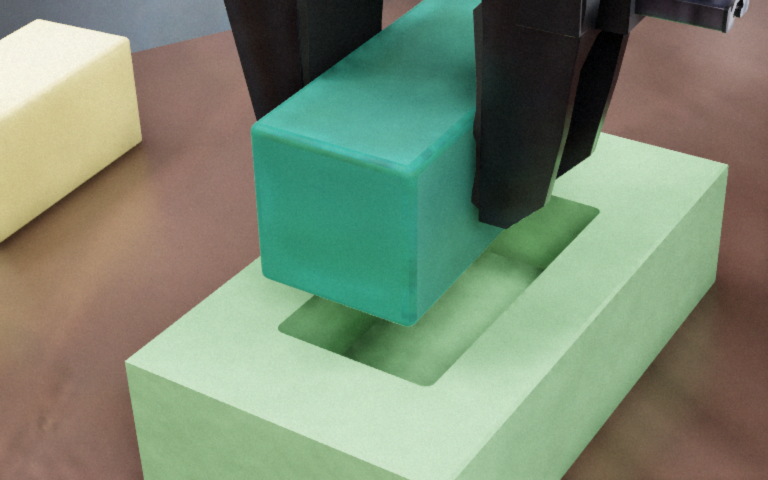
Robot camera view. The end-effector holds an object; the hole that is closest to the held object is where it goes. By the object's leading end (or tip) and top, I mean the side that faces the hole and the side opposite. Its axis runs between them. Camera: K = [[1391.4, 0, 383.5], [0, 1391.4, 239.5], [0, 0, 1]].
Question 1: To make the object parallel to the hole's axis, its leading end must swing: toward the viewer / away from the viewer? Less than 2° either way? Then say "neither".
neither

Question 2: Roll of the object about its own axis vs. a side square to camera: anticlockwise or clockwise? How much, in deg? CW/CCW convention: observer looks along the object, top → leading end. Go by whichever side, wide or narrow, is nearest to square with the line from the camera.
clockwise, 29°

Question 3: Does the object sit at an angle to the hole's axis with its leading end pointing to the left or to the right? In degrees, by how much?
left, 1°

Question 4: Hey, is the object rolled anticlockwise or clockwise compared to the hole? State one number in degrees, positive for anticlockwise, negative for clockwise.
2

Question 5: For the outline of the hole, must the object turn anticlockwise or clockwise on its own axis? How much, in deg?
clockwise, 2°

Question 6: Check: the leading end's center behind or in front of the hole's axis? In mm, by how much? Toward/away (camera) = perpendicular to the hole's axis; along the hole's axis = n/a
behind, 4 mm

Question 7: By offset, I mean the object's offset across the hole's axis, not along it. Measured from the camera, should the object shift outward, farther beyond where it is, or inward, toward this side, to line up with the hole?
Inward

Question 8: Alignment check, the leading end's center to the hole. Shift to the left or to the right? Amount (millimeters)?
right, 4 mm

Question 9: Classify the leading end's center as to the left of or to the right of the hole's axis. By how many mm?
left, 4 mm
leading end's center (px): x=425, y=216
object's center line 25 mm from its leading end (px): x=425, y=88
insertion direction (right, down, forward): [0.03, 0.84, 0.54]
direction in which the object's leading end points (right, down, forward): [0.01, 0.84, 0.55]
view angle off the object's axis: 58°
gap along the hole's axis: 8 mm
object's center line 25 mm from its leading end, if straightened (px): x=422, y=87
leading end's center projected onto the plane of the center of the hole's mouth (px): x=425, y=252
